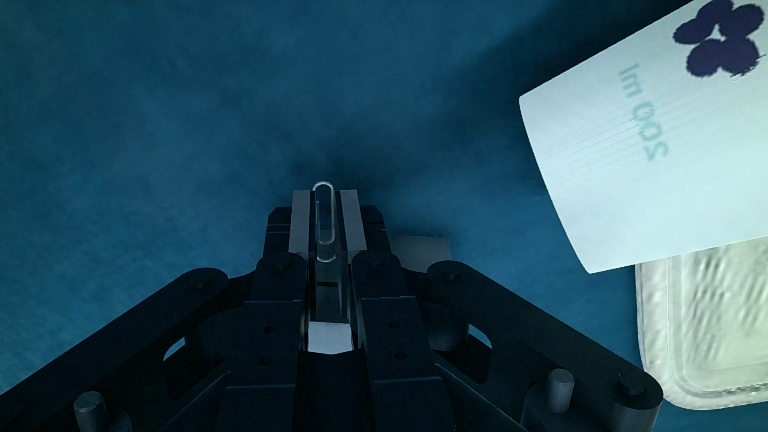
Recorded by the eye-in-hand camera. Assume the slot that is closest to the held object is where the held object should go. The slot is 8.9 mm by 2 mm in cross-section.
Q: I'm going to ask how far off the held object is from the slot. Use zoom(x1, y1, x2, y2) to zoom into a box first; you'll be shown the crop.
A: zoom(250, 170, 400, 320)
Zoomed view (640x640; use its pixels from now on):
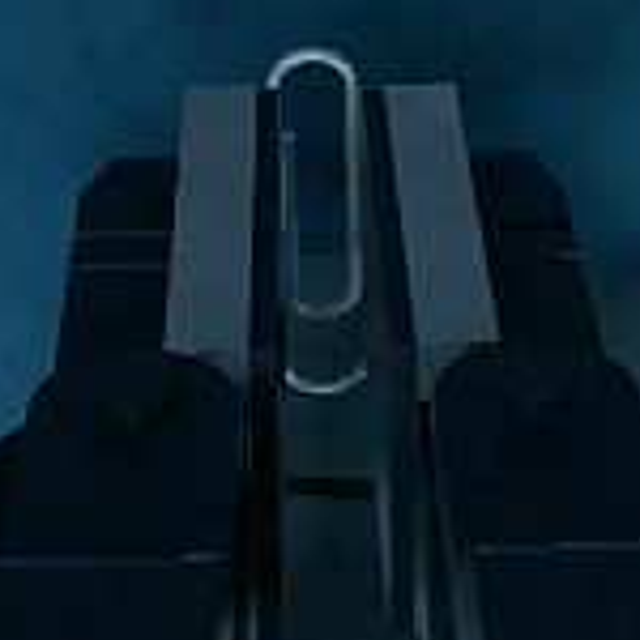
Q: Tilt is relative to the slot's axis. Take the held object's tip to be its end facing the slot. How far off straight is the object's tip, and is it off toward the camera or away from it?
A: 12°, toward the camera
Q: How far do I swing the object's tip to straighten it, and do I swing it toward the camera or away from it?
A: 12°, away from the camera
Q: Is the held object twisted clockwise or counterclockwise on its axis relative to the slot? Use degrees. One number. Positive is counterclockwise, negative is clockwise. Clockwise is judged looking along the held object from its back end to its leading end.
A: 8
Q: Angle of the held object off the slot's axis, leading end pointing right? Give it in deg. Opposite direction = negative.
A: 2
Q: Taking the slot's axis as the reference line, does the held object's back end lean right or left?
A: left
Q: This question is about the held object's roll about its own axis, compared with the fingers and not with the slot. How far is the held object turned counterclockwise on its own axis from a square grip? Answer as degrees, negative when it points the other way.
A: 2
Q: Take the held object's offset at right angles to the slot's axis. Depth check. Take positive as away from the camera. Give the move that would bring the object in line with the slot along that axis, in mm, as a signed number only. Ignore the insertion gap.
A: -8.0
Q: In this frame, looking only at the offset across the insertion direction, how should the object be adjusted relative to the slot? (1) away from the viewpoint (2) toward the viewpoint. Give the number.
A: 2
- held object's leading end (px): (324, 392)
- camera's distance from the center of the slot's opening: 20.3 cm
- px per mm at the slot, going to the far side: 9.6
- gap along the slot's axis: 2.1 mm
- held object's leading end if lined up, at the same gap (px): (327, 466)
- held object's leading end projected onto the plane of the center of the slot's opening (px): (324, 412)
